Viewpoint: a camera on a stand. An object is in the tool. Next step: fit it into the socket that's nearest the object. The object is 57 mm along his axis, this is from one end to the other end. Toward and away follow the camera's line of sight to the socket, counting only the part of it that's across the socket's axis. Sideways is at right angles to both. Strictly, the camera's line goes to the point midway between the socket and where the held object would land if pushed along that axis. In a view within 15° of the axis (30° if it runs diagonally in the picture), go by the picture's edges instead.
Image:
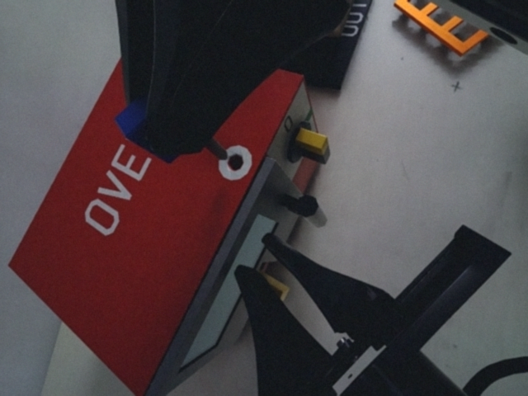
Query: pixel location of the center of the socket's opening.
(235, 162)
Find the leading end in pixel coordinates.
(225, 158)
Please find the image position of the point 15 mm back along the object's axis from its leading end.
(213, 146)
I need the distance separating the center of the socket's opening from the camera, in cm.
14.8 cm
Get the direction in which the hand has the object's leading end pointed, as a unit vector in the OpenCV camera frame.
[0.27, 0.24, 0.93]
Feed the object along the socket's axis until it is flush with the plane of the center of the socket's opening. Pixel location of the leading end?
(231, 162)
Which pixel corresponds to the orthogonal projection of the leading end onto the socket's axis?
(229, 158)
